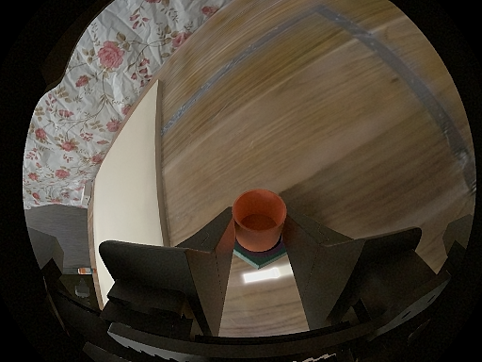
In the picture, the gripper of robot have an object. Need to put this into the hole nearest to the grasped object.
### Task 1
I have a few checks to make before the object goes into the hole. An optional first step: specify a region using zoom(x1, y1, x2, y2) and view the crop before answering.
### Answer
zoom(190, 190, 300, 300)
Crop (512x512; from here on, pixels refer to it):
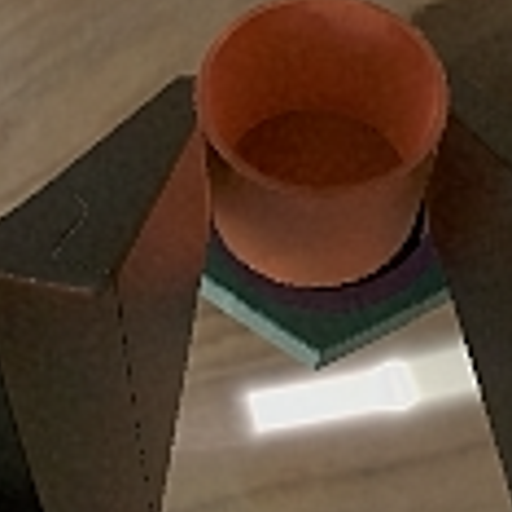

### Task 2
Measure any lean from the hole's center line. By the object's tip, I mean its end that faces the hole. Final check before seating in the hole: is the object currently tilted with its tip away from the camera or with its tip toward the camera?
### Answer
It is tilted with its tip 11° toward the camera.

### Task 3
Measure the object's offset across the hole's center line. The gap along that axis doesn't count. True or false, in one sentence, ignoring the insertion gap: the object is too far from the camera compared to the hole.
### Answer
False, it is not too far from the camera.
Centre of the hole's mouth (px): (329, 182)
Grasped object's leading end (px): (313, 194)
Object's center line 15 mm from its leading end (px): (318, 134)
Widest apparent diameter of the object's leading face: 207 px
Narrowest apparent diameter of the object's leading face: 181 px
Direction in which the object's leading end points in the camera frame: [0.03, 0.70, 0.71]
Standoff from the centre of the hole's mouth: 7.1 mm
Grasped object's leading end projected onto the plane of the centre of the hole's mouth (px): (312, 209)
